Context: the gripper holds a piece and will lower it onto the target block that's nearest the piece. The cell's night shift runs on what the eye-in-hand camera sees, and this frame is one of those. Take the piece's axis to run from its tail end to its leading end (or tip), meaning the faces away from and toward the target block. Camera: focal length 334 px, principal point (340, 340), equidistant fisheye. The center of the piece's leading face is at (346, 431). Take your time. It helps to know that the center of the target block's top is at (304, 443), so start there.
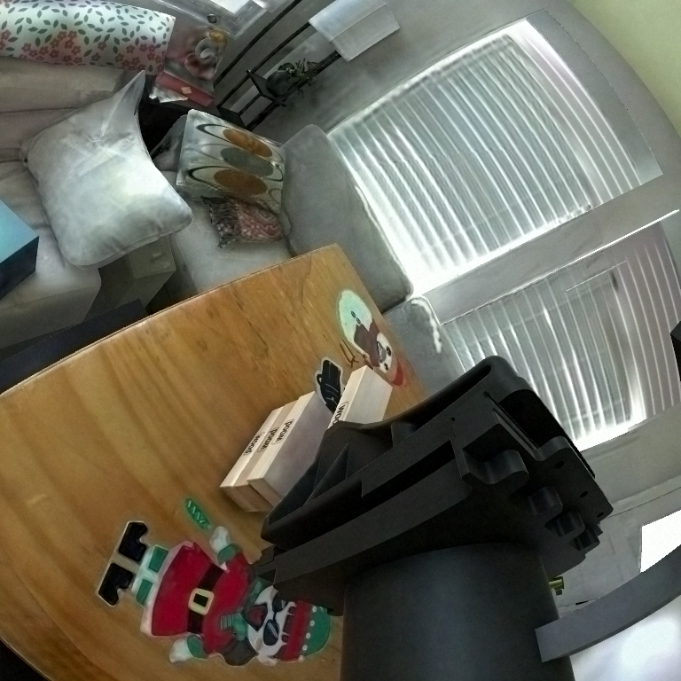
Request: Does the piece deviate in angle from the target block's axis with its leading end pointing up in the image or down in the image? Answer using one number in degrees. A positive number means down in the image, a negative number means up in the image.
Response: -0.4
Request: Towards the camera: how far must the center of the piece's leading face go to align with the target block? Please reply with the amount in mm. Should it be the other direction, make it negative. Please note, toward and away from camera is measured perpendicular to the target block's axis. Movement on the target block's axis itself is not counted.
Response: 15
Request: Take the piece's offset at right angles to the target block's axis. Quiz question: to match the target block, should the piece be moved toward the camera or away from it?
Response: Toward it
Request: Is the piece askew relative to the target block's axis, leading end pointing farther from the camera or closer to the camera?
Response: farther
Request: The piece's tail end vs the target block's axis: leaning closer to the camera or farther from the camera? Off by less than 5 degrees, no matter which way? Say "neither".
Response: closer
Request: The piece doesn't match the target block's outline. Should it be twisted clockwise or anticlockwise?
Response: clockwise
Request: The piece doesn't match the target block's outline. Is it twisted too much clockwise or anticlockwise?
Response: anticlockwise
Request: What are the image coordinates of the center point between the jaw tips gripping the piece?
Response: (350, 437)
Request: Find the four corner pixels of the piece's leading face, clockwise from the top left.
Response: (351, 371), (378, 393), (339, 497), (305, 477)
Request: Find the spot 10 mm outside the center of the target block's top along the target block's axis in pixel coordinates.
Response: (316, 439)
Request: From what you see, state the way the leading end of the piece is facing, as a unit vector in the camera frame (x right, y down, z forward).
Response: [-0.60, 0.38, 0.71]
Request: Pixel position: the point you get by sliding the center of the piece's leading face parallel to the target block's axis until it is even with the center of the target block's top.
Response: (320, 438)
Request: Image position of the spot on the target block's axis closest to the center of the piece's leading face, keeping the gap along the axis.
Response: (331, 435)
